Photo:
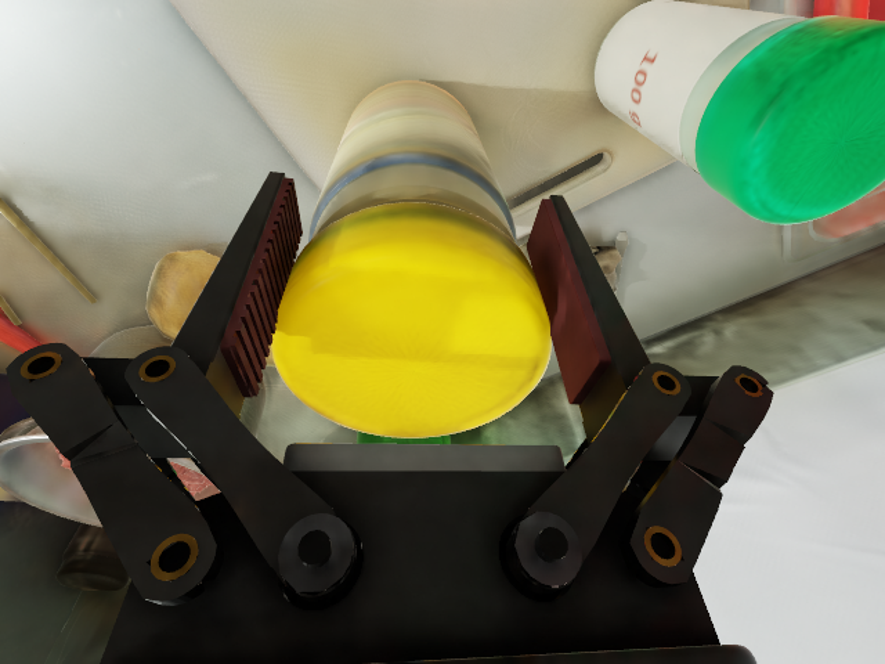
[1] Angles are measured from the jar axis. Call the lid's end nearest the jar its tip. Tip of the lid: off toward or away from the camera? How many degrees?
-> Toward, 4°
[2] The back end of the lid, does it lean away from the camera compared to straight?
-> Yes
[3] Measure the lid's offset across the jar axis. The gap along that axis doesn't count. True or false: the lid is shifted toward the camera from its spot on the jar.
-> False
